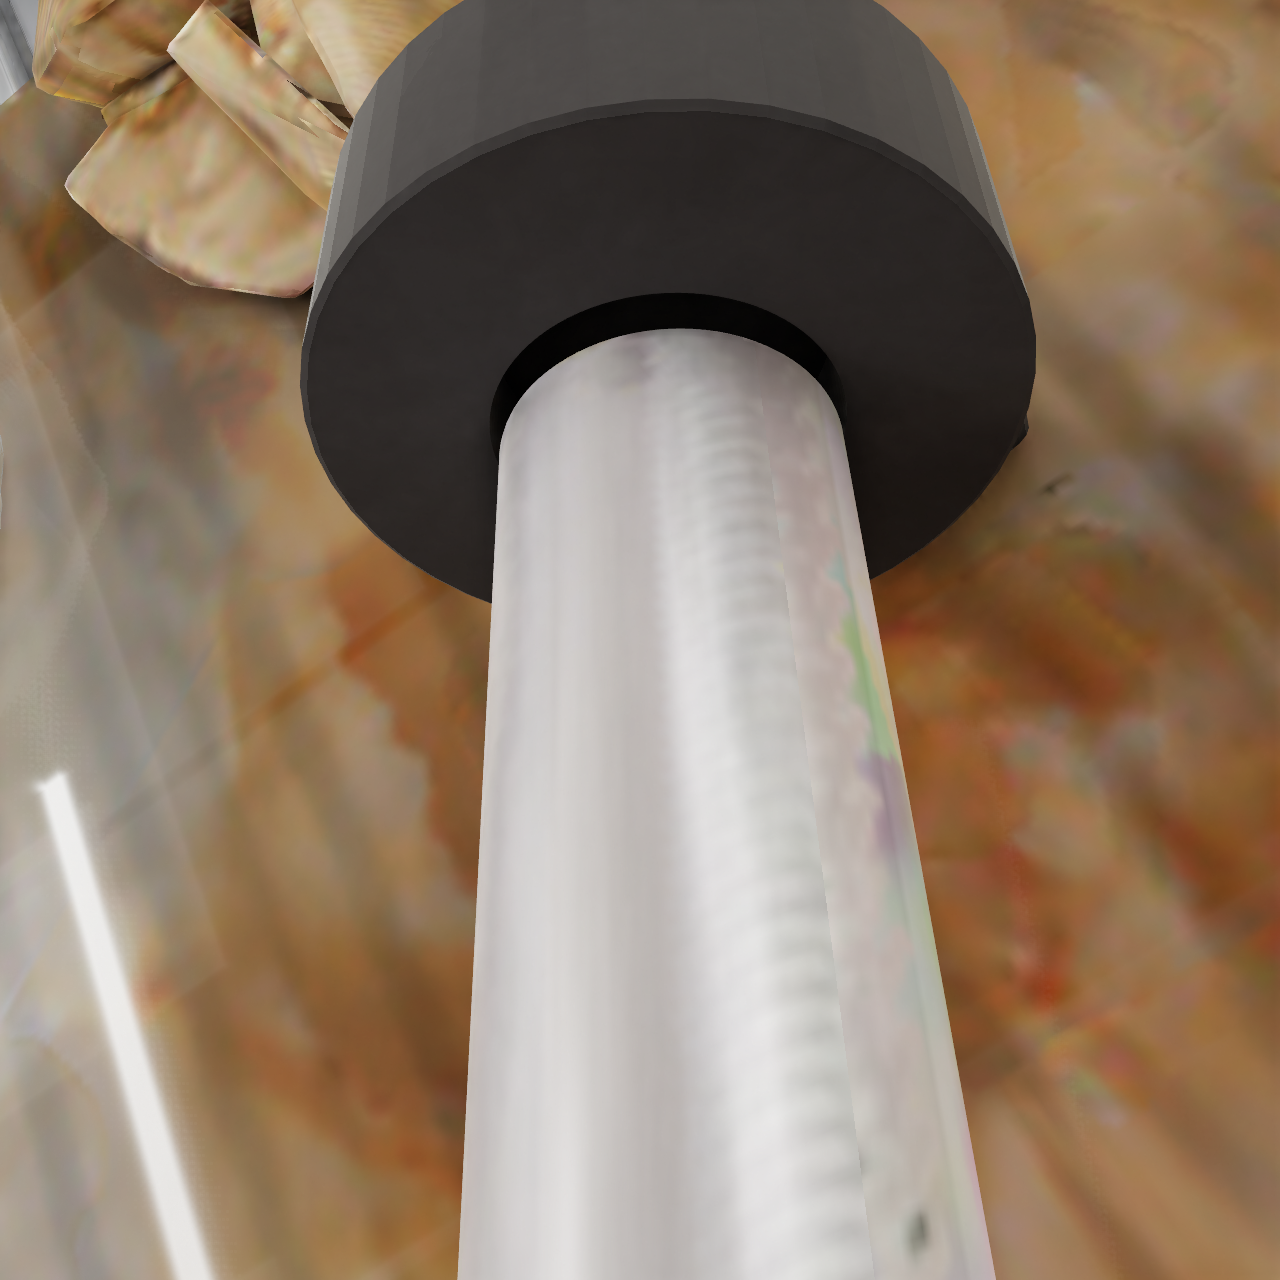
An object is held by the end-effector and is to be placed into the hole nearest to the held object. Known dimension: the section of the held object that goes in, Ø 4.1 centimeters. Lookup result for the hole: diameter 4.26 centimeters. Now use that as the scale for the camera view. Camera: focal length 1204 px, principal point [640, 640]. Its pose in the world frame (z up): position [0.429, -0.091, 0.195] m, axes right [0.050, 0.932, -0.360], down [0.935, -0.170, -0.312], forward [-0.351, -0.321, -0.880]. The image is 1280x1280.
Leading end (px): [671, 456]
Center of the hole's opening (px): [668, 434]
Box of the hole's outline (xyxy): [489, 293, 847, 544]
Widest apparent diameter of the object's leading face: 343 px
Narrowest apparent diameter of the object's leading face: 239 px
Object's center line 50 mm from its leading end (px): [695, 835]
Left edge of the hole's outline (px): [491, 444]
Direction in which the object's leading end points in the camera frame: [-0.03, -0.82, 0.57]
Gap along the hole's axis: 2 mm
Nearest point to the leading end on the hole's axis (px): [668, 446]
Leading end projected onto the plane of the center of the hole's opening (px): [670, 444]
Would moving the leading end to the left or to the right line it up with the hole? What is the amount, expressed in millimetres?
0 mm
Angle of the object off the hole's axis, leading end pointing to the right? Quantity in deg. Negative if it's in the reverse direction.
0
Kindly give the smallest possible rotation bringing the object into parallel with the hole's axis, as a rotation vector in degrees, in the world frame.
[0, 1, -1]
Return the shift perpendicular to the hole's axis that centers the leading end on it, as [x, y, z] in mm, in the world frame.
[-0.4, 0.4, 1.8]
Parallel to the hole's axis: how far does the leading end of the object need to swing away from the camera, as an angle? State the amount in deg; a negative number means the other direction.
-1
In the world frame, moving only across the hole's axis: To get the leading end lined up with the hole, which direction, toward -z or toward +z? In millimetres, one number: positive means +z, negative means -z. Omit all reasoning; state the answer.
2
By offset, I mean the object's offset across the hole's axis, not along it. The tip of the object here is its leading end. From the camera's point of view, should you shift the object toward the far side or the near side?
The near side
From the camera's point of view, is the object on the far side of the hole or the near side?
The far side
